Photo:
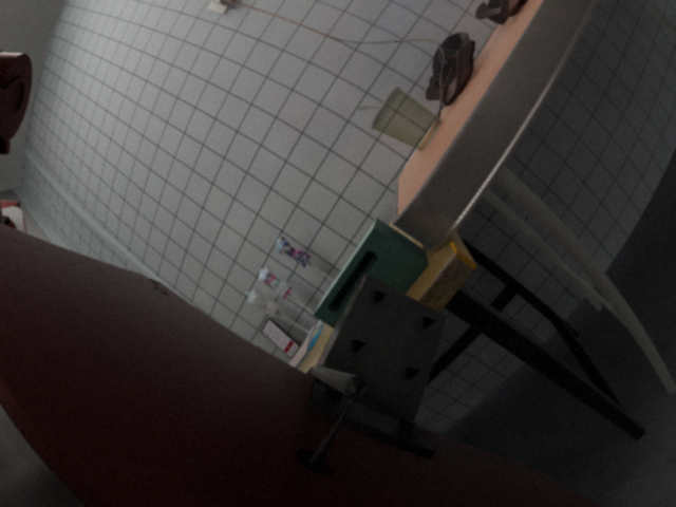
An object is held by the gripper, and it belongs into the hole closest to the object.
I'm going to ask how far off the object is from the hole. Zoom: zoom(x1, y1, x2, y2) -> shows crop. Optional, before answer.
zoom(280, 210, 420, 350)
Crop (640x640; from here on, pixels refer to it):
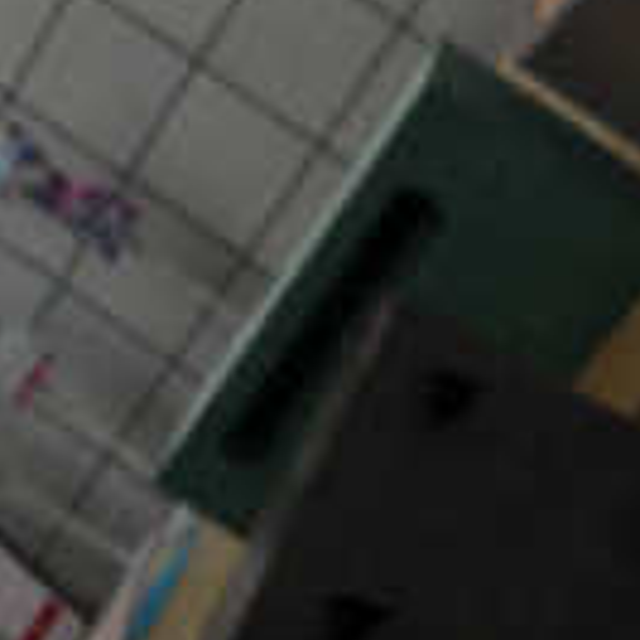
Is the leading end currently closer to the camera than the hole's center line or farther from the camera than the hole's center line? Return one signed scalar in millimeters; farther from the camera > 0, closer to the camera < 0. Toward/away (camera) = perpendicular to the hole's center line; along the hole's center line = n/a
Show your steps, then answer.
Leading end at [324, 458], hole at [327, 337]
Gap along the axis ≈ 34.8 mm
Pushed straight in, it lands at [348, 383]
Its miss has a component of 37.4 px farther from the camera
Scale that way ≈ 3.93 px/mm
Offset = 37.4 / 3.93 = 9.5 mm
So: 9.5
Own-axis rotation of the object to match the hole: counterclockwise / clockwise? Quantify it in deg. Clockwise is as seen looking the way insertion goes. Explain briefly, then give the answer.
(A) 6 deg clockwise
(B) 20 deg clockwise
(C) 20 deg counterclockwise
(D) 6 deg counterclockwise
Across its leading end, its midline runs from [300, 446] to [347, 471]
Matched to the hole, that would run from [302, 444] to [346, 473]
So it's rolled about 6° counterclockwise
So: A
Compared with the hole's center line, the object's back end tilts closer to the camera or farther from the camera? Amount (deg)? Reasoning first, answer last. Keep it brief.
If it were straight, the object would be seen about 31° from end-on
It's seen about 20° from end-on
Its back end leans 31 - 20 = 11° closer to the camera, so its leading end points farther from the camera
So: 11 deg closer
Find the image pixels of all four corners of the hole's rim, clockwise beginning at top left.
[402, 180], [451, 213], [260, 475], [215, 447]
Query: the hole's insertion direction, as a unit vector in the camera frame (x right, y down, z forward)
[0.20, -0.32, 0.93]
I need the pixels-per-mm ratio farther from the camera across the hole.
4.0
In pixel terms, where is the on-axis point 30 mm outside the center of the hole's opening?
[305, 397]
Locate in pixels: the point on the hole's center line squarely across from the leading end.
[301, 408]
